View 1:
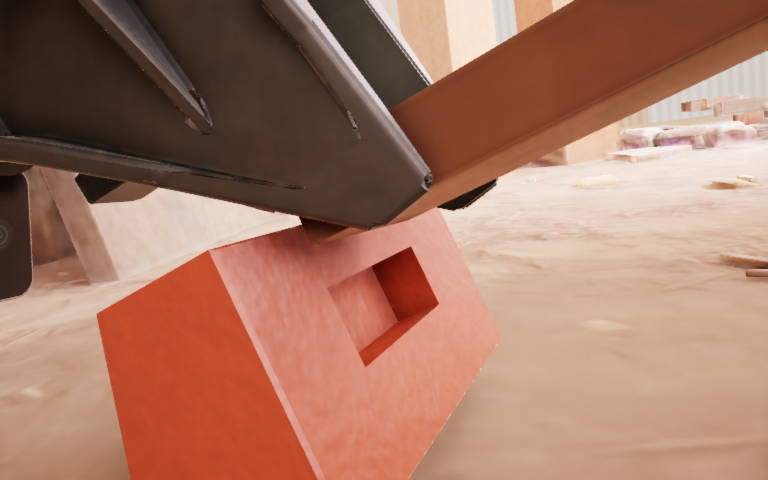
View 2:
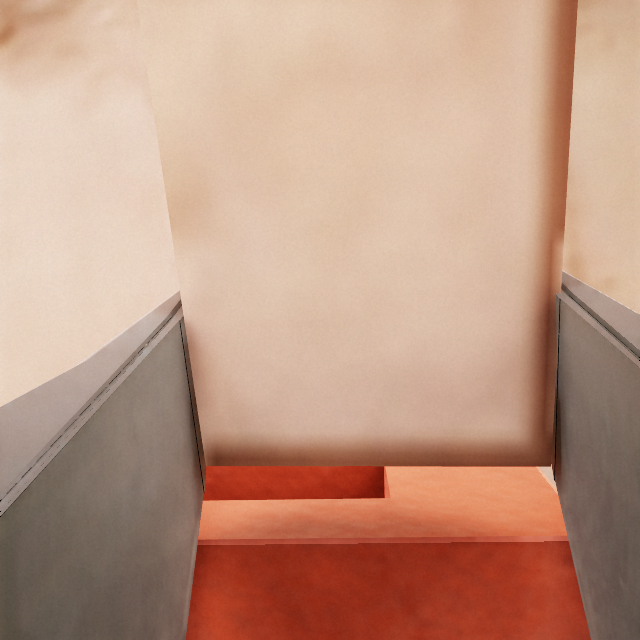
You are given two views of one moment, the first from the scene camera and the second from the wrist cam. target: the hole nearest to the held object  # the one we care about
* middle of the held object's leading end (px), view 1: [351, 202]
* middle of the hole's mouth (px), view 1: [391, 297]
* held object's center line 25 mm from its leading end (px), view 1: [465, 143]
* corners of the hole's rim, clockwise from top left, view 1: [327, 287], [411, 246], [439, 304], [365, 367]
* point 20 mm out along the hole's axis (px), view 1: [466, 263]
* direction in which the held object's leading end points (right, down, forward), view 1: [-0.83, 0.39, 0.39]
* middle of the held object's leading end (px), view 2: [375, 454]
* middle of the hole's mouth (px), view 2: [241, 479]
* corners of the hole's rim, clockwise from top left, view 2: [114, 463], [384, 459], [390, 498], [78, 502]
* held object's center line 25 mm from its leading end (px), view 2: [367, 268]
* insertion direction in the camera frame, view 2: [0.03, 0.99, 0.14]
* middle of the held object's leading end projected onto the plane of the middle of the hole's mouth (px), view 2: [376, 536]
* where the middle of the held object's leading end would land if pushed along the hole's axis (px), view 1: [305, 227]

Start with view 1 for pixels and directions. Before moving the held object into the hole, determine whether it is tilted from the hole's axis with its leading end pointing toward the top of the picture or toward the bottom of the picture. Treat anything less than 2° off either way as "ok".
ok

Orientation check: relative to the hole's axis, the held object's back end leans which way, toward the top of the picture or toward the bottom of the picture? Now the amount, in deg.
1° down

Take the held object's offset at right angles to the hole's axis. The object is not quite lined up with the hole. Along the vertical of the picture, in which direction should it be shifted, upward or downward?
Downward

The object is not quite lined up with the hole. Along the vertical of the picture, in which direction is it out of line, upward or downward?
Upward

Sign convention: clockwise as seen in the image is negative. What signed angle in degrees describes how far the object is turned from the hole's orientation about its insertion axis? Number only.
-2

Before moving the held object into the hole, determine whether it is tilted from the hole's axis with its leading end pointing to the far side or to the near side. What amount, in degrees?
1° to the near side

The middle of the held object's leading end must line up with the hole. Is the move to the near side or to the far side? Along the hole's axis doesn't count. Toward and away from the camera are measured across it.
far side

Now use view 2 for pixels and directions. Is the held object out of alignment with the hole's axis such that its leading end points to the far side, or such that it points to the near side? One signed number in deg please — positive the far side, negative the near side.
-1

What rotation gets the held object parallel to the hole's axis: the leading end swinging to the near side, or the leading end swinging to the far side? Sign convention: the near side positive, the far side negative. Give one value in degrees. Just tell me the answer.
-1
